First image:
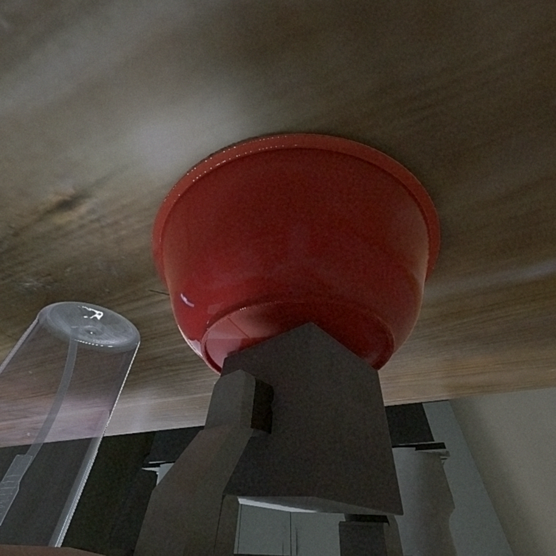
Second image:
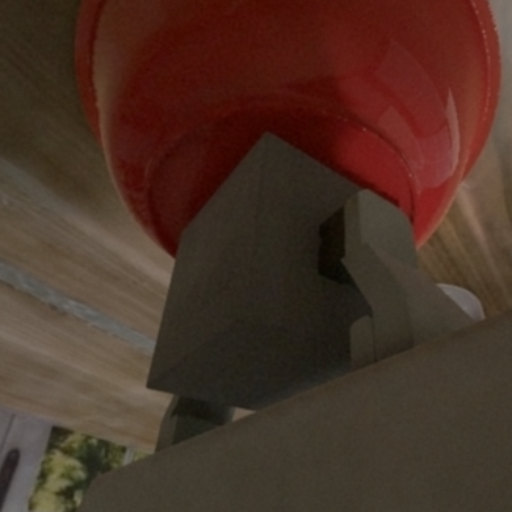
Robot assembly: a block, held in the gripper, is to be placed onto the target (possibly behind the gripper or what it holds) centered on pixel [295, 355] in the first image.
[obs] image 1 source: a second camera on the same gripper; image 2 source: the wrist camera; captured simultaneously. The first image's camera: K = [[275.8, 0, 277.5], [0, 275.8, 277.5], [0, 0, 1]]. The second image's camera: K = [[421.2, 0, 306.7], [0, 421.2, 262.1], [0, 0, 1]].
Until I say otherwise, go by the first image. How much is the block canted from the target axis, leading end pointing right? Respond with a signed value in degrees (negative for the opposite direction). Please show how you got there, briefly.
Leading end at [300, 364]
50 mm back along its center line: [298, 493]
If it were straight, that would be at [306, 494]
The difference has a component of 8.0 px left
At about 2.76 px/mm, that's 8.0 / 2.76 = 2.9 mm
Its rear end leans asin(2.9 / 50) = 3° that way, so its leading end points right
So: 3
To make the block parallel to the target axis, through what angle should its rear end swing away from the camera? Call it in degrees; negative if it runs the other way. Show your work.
If it were straight, the block would be seen about 65° from end-on
It's seen about 64° from end-on
Its rear end leans 65 - 64 = 1° towards the camera, so its leading end points away from the camera
So: 1
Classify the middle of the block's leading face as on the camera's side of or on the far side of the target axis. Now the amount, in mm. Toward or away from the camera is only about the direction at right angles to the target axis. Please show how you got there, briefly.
The first image: leading end at [300, 364], target at [295, 355]
The second image: leading end at [291, 224], target at [282, 224]
Let g be the gap along the axis, d the offset away from the first image's camera, and s the offset to the right in the first image
s ≈ 2.2 mm
In the first image it looks 3.9 mm out along the axis: 0.89 g + 0.45 d = 3.9
In the second image it looks 2.8 mm across the axis (right is positive): 0.94 d - 0.34 s = 2.8
Solving: g = 2.5 mm, d = 3.8 mm
So: 3.8 mm to the far side
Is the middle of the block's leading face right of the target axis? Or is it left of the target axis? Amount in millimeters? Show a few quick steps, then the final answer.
Leading end at [300, 364], target at [295, 355]
Gap along the axis ≈ 2.5 mm
Pushed straight on, it lands at [300, 359]
Its miss has a component of 4.5 px right
Scale that way ≈ 2.05 px/mm
Offset = 4.5 / 2.05 = 2.2 mm
So: 2.2 mm right
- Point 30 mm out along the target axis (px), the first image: [298, 423]
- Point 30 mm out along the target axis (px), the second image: [276, 299]
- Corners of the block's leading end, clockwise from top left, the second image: [266, 129], [408, 215], [306, 284], [181, 232]
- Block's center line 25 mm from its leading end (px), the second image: [288, 289]
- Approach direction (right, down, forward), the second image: [0.02, -0.79, 0.62]
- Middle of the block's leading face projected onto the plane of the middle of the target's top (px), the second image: [291, 218]
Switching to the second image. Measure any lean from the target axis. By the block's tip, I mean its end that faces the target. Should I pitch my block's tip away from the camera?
Yes.
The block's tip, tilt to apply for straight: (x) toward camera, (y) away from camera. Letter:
y
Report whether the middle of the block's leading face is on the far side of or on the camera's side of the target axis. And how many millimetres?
3.3 mm to the camera's side
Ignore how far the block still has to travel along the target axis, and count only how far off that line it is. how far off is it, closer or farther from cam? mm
closer, 3.3 mm
